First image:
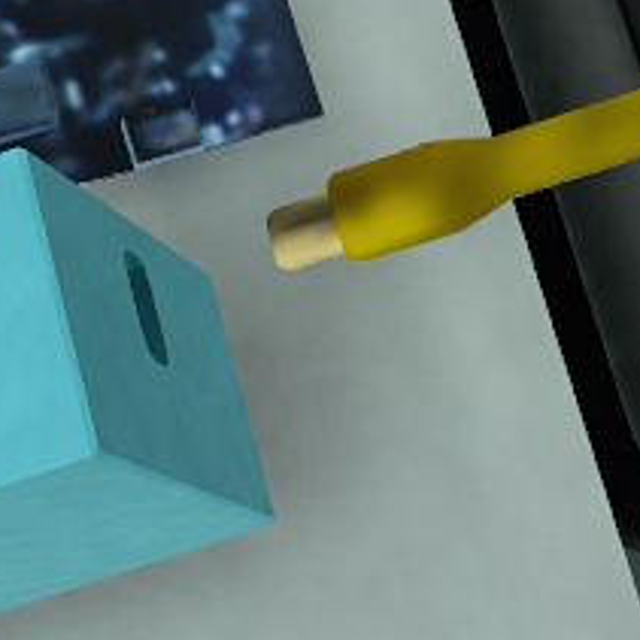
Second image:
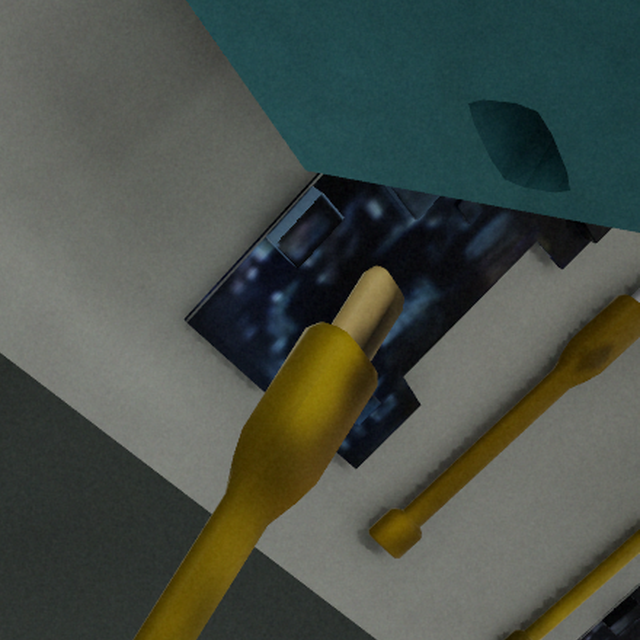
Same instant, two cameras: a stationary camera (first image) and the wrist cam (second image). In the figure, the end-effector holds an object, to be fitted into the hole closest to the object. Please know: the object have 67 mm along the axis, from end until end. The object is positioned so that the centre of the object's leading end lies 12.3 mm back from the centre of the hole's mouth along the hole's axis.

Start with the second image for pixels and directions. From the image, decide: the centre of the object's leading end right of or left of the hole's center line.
left
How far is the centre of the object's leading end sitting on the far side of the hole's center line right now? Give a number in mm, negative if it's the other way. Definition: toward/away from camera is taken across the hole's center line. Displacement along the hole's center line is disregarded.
7.6
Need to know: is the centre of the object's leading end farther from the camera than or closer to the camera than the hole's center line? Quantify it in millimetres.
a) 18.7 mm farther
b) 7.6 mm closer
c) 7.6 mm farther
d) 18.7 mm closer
c
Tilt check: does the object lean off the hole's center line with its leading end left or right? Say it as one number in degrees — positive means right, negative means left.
1
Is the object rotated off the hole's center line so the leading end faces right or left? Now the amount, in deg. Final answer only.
1 degree right
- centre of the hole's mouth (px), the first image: (146,307)
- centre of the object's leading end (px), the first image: (273,242)
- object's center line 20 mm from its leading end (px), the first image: (463,180)
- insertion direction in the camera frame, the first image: [-0.92, 0.32, 0.21]
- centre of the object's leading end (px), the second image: (389,282)
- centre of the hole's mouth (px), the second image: (520,147)
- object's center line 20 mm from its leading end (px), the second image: (270,471)
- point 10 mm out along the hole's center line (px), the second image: (458,250)
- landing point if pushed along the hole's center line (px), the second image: (459,166)
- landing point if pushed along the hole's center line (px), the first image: (160,282)
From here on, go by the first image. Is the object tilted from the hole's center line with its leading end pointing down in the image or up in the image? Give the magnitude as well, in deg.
1 degree up
